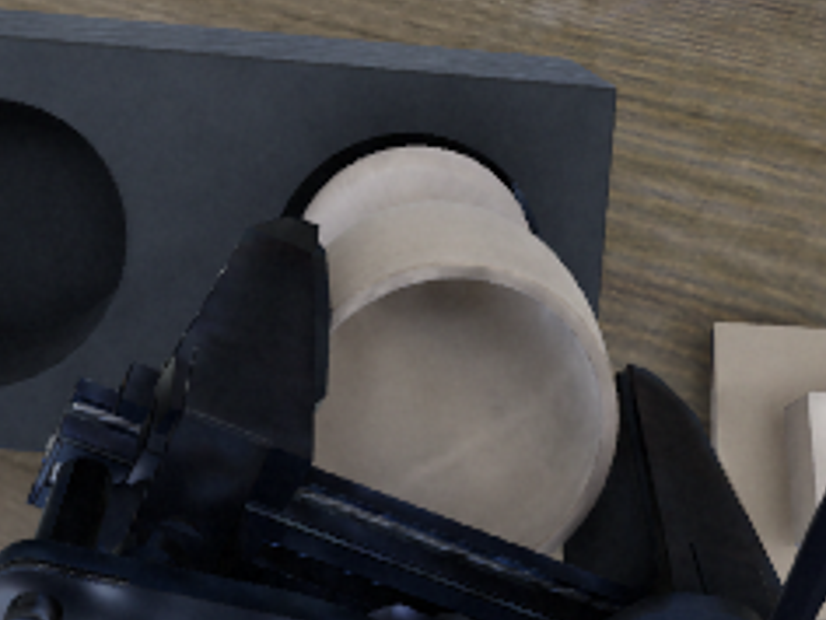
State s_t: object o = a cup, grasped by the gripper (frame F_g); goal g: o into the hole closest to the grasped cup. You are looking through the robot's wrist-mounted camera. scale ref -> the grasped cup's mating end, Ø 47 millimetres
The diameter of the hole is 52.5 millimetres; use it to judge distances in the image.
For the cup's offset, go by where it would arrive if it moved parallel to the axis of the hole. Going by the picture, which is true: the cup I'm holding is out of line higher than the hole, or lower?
higher
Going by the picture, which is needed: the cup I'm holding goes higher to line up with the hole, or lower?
lower
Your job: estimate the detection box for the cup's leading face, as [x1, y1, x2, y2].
[291, 144, 530, 378]
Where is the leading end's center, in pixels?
x=412, y=262
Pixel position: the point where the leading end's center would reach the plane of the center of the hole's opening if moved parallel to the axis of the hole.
x=407, y=243
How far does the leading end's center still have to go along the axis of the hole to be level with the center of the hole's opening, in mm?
14 mm
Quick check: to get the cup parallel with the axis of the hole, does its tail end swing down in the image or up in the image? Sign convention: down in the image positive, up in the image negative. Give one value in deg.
-8
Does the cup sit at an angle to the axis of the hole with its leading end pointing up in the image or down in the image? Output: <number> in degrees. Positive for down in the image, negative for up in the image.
-8
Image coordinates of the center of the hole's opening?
x=407, y=274
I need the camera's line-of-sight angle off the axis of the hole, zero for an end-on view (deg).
15°
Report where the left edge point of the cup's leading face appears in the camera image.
x=290, y=266
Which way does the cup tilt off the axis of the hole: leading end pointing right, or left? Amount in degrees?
left, 1°
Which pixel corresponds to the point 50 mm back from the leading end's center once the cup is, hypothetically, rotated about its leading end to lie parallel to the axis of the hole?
x=433, y=354
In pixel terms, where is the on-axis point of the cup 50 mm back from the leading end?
x=442, y=403
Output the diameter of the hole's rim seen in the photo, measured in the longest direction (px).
287 px
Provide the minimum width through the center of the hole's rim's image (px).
276 px
